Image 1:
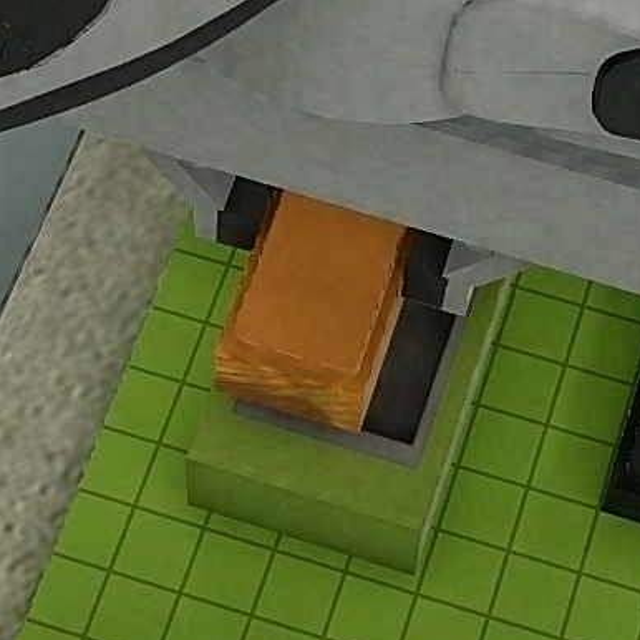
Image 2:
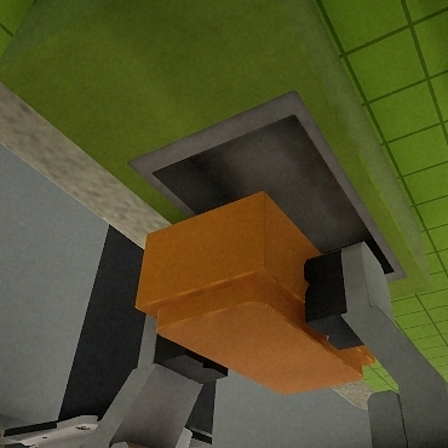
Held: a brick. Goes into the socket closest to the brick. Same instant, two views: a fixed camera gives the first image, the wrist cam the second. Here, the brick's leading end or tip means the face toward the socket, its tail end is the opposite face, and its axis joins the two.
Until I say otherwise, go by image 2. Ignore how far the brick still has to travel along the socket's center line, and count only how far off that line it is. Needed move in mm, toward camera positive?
9.8 mm

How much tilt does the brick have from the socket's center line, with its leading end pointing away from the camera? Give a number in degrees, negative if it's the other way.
-1

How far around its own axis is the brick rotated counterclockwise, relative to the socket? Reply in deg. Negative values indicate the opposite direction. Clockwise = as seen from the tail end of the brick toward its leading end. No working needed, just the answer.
1

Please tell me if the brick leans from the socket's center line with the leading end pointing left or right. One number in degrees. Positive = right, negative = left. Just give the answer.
-1

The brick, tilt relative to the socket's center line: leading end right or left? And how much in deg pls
left, 1 degree

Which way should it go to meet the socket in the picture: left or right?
Right

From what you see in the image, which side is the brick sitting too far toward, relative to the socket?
The left
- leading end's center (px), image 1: [332, 283]
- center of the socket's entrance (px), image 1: [379, 287]
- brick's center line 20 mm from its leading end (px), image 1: [334, 240]
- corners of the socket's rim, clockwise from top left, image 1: [348, 138], [501, 183], [412, 446], [250, 396]
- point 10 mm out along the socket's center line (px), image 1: [381, 265]
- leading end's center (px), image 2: [272, 273]
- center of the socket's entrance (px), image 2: [291, 229]
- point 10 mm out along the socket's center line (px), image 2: [291, 261]
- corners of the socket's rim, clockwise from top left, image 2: [150, 172], [294, 113], [395, 271], [289, 299]
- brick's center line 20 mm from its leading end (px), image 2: [273, 344]
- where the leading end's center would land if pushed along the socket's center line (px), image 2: [272, 250]
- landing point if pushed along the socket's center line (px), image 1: [330, 299]
